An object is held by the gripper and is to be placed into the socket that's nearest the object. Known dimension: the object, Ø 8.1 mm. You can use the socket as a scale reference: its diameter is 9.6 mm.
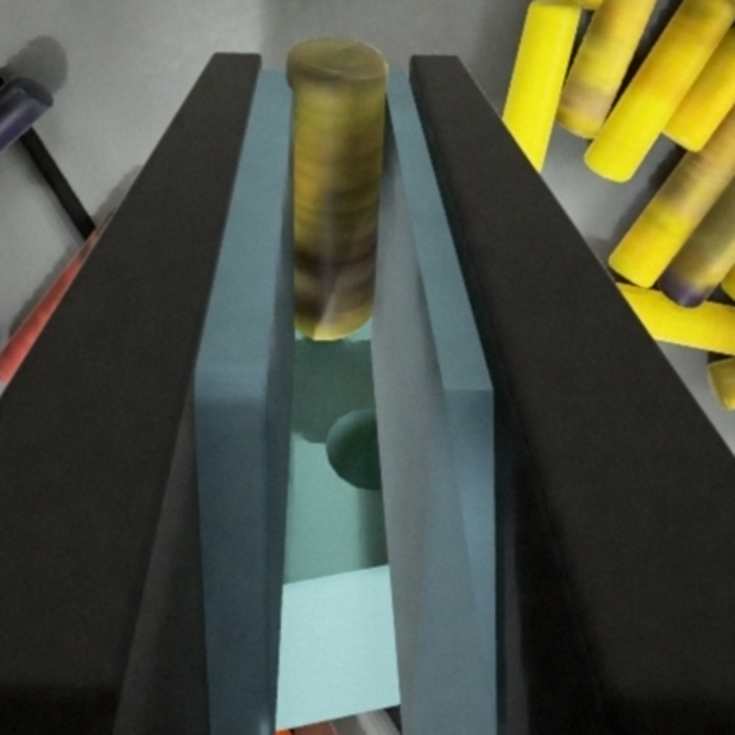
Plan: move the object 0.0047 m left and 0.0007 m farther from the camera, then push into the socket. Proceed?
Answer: No. That move goes the wrong way. Tilt the object's rear end 5 degrees closer to the camera, pivoting on its leading end. Shift the object 0.0047 m right and 0.0007 m farther from the camera. Then push it straight in.
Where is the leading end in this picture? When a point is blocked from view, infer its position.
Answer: (330, 319)
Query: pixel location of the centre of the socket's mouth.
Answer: (371, 447)
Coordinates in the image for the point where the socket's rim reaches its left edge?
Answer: (325, 444)
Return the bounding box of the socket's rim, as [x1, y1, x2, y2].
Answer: [325, 408, 418, 490]
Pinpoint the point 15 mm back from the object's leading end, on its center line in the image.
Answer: (335, 182)
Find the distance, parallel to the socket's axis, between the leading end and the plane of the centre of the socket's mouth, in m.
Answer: 0.0190 m
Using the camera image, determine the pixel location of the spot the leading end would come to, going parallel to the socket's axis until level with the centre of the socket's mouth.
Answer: (326, 449)
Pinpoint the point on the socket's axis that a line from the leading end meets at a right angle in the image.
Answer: (380, 317)
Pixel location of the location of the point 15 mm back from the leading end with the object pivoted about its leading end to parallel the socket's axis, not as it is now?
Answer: (334, 191)
